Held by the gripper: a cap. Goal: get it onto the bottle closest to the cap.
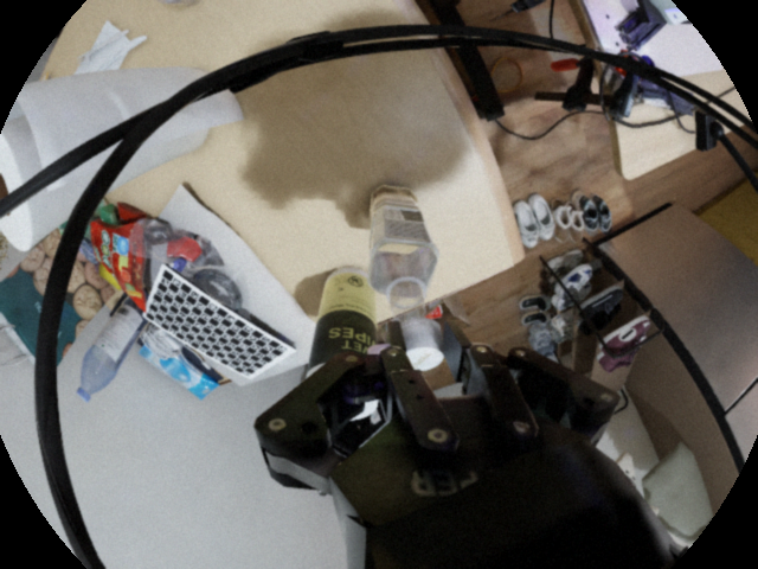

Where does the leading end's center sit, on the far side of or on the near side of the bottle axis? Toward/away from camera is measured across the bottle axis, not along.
near side
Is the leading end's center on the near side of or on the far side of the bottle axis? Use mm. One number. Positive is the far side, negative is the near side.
-3.4
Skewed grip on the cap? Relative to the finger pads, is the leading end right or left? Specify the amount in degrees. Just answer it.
left, 1°
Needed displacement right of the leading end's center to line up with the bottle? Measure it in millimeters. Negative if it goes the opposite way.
-3.1
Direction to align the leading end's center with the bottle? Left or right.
left
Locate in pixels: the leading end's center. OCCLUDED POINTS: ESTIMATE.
(416,332)
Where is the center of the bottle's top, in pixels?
(408,310)
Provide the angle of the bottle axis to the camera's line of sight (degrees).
42°
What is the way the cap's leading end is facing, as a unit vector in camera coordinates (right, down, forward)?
[-0.04, -0.69, 0.72]
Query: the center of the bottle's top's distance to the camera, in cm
20.6 cm
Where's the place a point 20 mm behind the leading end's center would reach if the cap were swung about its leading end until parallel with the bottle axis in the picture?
(419,356)
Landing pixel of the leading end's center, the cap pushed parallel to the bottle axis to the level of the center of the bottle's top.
(412,306)
